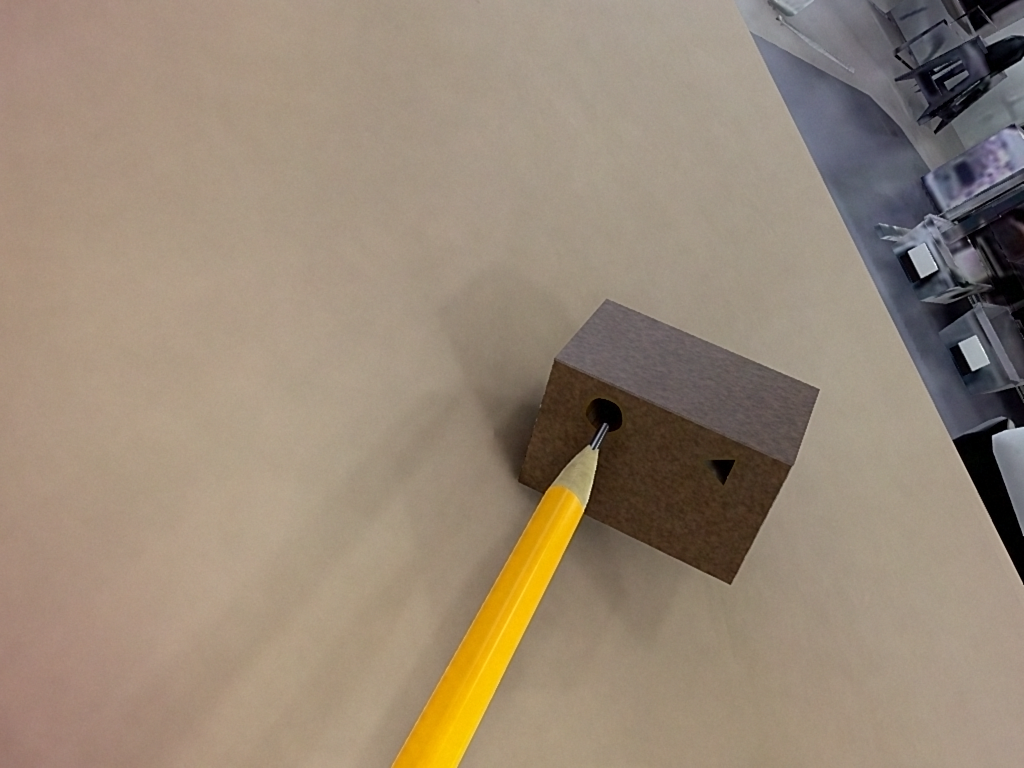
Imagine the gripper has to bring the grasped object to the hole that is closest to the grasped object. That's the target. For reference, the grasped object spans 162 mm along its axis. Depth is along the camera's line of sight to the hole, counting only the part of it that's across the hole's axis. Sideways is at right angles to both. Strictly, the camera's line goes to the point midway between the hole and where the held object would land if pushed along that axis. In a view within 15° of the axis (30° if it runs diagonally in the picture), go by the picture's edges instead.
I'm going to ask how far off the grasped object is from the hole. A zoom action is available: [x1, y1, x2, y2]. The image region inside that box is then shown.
[520, 360, 670, 510]
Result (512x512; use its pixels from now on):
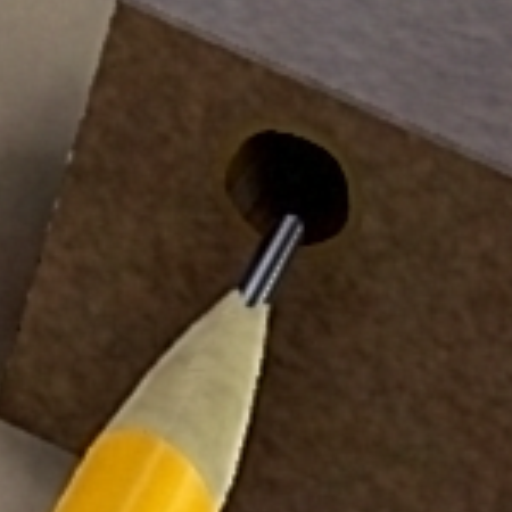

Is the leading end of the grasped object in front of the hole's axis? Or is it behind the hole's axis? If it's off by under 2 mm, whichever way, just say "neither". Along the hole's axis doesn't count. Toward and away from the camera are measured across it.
neither

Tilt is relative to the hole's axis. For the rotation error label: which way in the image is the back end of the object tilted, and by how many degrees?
Right, 3.9°

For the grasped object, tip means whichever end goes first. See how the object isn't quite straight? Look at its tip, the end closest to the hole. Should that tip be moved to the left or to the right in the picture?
Right

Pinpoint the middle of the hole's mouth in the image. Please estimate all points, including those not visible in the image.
(287,189)

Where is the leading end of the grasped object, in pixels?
(293,218)

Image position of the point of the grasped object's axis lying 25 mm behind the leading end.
(152,484)

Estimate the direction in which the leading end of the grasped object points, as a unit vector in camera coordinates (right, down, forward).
[0.36, -0.49, 0.80]

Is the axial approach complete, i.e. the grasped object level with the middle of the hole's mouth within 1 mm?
Yes

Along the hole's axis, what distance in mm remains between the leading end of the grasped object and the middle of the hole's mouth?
0.4 mm

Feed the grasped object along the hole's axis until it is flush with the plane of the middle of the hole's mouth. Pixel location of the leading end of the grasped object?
(295,215)

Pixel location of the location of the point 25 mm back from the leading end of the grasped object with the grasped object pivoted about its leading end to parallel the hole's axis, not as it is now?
(122,466)

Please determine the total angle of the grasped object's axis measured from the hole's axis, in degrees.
3.9 degrees
